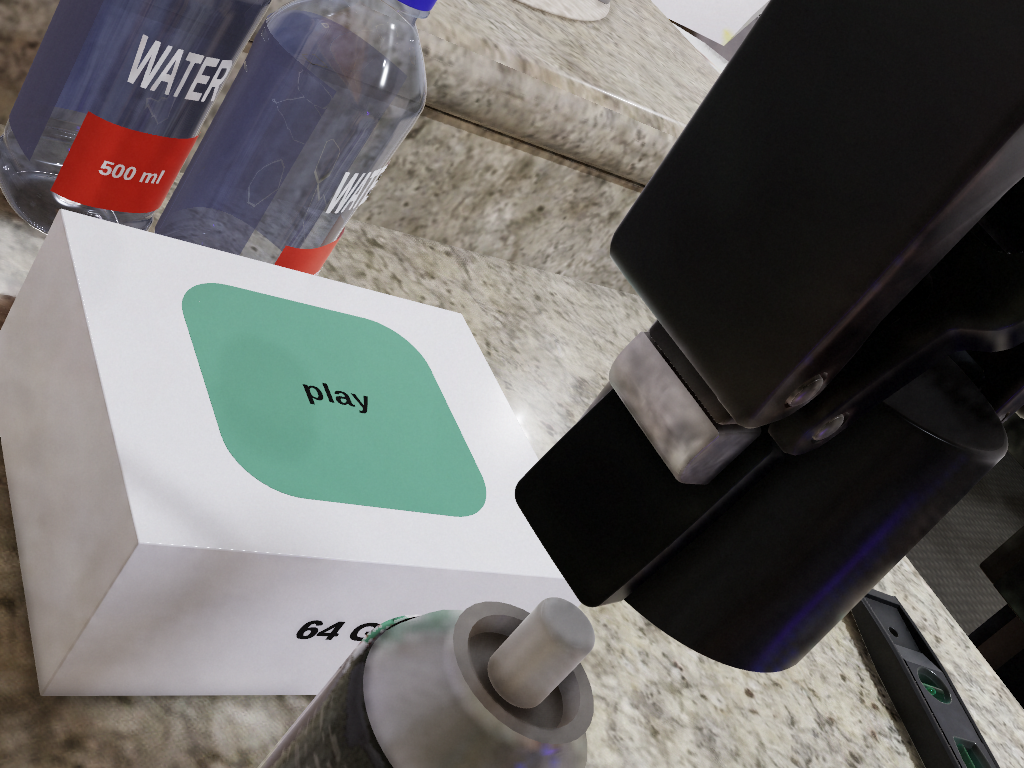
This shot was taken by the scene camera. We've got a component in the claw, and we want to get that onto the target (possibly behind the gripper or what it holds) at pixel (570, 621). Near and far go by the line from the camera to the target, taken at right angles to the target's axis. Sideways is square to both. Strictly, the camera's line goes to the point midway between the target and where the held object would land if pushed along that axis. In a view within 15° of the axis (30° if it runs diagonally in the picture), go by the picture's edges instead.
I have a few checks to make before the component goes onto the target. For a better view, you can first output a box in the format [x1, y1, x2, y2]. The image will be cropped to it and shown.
[470, 348, 890, 768]
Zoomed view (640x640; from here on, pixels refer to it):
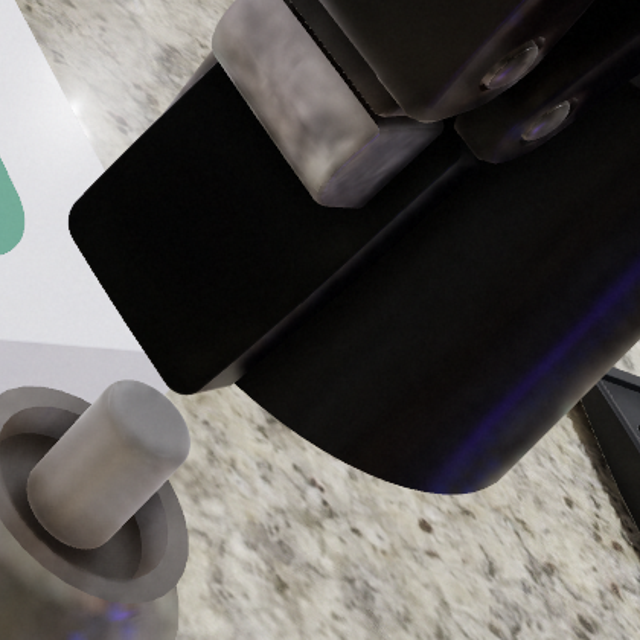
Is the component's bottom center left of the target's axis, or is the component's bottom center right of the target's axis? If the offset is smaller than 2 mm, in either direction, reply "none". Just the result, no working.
Right
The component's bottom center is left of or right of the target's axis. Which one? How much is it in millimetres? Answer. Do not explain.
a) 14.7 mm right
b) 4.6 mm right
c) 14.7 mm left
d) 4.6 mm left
b
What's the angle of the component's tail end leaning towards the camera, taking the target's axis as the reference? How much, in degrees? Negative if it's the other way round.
-1
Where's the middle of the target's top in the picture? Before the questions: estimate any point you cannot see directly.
(152, 417)
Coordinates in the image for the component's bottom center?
(321, 301)
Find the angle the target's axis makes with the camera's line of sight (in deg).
56
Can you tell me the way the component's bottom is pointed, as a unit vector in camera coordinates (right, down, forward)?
[-0.52, 0.73, 0.43]
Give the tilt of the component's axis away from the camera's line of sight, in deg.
63
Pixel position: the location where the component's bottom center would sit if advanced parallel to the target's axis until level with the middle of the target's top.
(189, 437)
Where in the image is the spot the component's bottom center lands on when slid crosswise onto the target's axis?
(283, 278)
